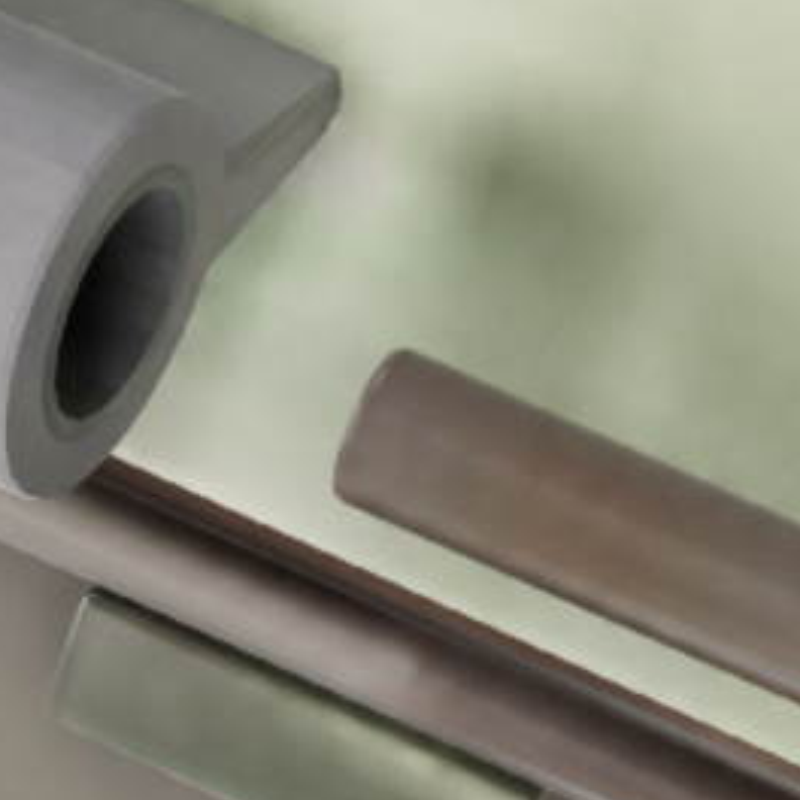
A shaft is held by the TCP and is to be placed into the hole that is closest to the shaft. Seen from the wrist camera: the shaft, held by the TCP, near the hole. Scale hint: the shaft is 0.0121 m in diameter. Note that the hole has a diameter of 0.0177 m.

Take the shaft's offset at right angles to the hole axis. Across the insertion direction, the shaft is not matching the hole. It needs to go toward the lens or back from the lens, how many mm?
Toward the lens, 2 mm.
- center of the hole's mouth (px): x=122, y=304
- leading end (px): x=363, y=419
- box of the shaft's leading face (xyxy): [325, 341, 400, 496]
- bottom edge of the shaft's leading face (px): x=329, y=497
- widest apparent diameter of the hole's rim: 250 px
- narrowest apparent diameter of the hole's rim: 88 px
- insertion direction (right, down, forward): [-0.91, -0.41, 0.01]
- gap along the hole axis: 1.8 cm
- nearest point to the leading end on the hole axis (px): x=360, y=410
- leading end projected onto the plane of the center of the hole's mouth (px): x=129, y=314
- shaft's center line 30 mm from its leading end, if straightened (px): x=746, y=589
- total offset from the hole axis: 0.2 cm
